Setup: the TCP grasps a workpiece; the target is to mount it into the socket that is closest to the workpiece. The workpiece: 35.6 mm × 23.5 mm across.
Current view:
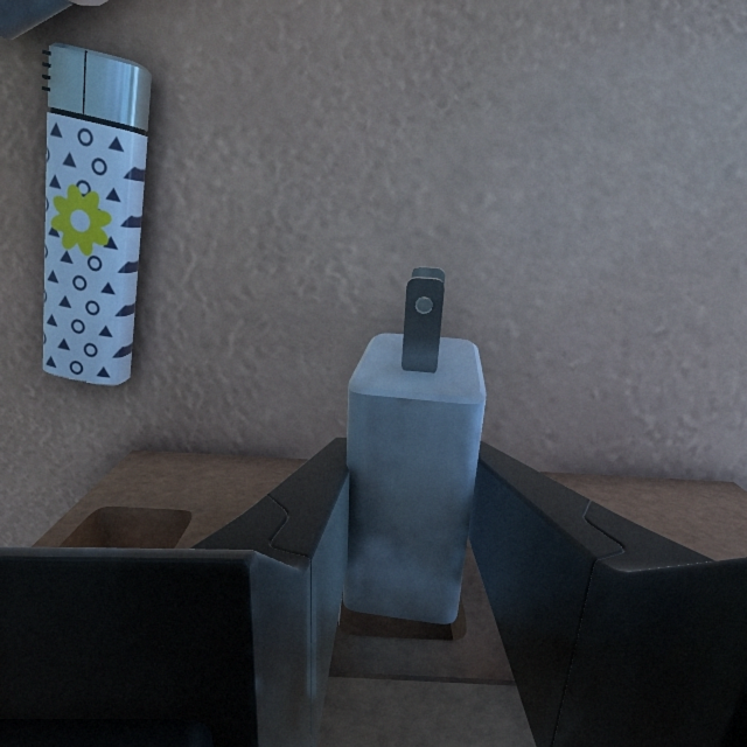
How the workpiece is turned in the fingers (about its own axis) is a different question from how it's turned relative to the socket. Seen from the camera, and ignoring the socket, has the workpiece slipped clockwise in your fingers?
Yes
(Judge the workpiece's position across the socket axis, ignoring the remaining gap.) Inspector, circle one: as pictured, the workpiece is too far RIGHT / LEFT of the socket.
Right
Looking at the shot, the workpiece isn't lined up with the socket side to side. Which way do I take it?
Left
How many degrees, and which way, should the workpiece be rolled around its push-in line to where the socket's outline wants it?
7° counterclockwise.
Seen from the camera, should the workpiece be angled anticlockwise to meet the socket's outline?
Yes
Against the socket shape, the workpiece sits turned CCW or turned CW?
CW
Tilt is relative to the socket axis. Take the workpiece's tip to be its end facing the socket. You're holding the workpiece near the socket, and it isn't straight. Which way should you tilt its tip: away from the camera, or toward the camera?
toward
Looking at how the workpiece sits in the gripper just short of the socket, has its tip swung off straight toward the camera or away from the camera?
Its tip has swung 3° away from the camera.
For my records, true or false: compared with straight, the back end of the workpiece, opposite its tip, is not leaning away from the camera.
True
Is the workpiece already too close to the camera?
No
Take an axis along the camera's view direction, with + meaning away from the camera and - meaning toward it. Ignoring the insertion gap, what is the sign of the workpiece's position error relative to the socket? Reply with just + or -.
+
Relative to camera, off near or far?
Far
